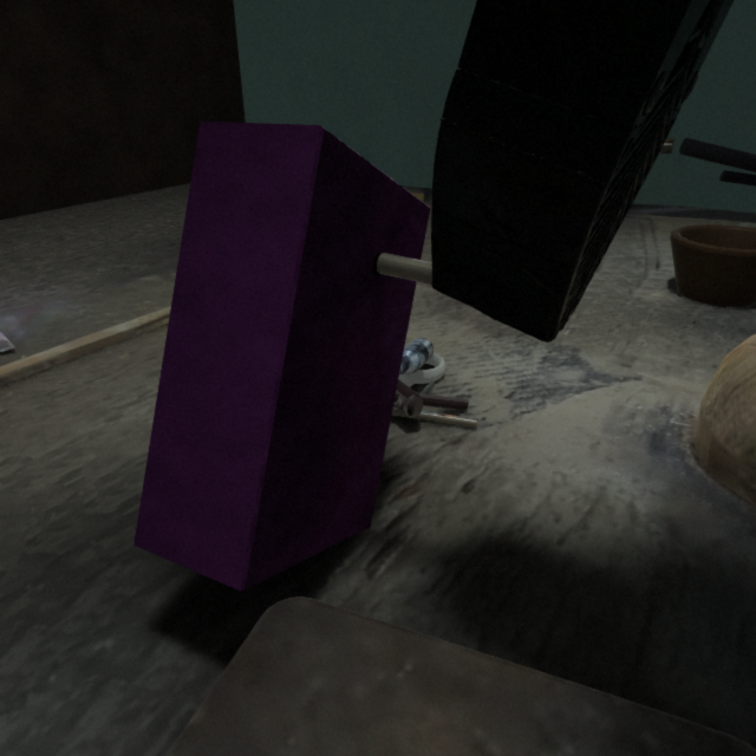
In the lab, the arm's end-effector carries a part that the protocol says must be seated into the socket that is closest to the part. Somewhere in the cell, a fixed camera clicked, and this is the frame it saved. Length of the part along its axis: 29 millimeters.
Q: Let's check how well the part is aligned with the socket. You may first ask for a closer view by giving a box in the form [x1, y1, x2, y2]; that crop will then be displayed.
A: [350, 220, 470, 340]
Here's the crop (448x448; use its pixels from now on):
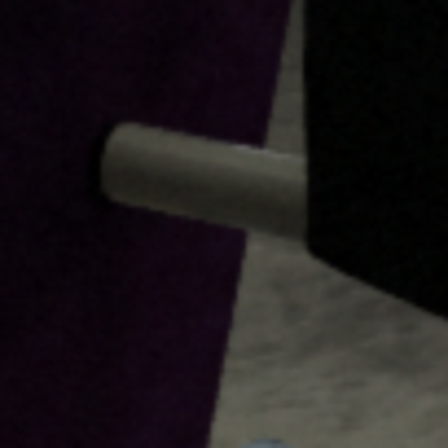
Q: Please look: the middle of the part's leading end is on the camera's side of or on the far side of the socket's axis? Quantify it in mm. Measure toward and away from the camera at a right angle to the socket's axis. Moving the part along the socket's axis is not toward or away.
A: 0.5 mm to the far side
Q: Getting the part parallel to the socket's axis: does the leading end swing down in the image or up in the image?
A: down
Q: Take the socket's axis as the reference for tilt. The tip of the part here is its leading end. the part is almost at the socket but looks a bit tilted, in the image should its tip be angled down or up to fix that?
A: its tip should be angled down.
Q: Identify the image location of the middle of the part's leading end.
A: x=120, y=161
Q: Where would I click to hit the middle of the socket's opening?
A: x=109, y=167
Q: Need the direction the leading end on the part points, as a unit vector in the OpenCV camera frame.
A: [-0.87, -0.25, 0.43]
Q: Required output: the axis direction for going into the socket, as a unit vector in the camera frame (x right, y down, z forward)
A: [-0.89, -0.20, 0.41]
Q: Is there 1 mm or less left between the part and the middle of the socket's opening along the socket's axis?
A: yes
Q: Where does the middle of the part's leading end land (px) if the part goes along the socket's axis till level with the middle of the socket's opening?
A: x=114, y=161
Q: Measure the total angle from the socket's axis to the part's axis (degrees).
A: 3.2
